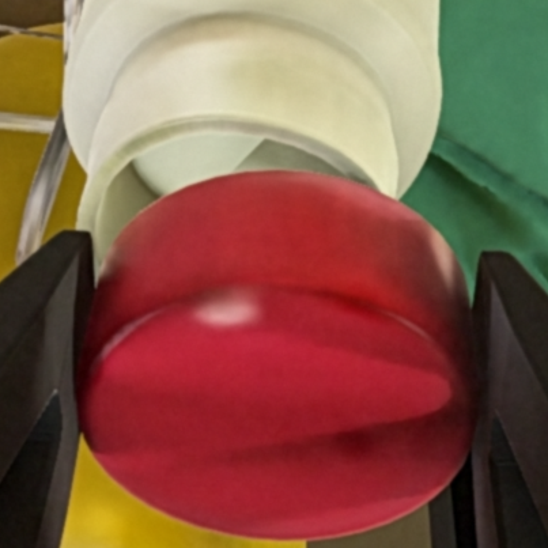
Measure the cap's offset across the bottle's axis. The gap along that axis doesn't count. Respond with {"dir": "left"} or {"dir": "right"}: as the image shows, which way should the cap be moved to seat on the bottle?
{"dir": "left"}

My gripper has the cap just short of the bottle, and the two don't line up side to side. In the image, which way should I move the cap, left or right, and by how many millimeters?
Left, 5.6 mm

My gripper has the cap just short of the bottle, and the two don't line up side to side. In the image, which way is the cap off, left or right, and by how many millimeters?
Right, 5.6 mm

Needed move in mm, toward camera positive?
6.0 mm
